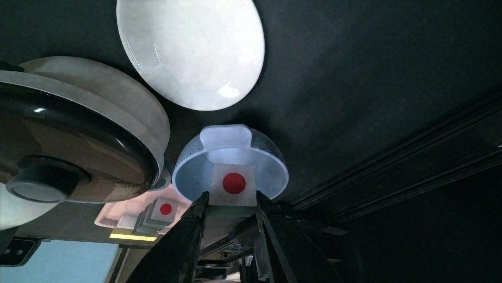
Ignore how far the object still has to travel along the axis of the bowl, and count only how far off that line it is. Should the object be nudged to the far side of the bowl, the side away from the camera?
Yes
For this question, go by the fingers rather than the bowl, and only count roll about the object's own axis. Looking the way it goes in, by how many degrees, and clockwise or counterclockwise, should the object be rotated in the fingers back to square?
It should be rotated 5° counterclockwise back to square.
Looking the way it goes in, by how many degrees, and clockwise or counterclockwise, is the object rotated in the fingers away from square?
It's rotated 5° clockwise away from square.
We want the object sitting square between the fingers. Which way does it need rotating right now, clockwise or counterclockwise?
It needs rotating counterclockwise, by 5°.
